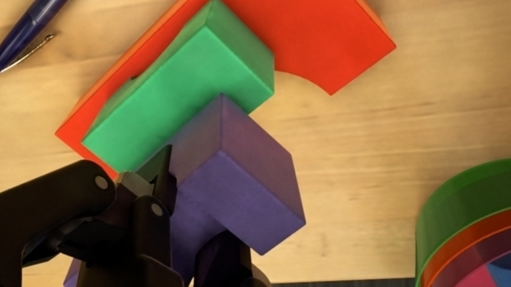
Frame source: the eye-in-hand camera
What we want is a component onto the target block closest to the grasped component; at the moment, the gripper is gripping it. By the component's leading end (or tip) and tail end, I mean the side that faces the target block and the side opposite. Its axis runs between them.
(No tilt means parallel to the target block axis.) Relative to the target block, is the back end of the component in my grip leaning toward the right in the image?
Yes

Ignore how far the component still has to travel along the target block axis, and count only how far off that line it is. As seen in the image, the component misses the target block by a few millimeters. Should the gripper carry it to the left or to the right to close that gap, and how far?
To the left, 12.7 mm

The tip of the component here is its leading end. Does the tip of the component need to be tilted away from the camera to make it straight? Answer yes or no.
no

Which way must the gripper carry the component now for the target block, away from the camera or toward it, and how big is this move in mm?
Toward the camera, 20.0 mm.
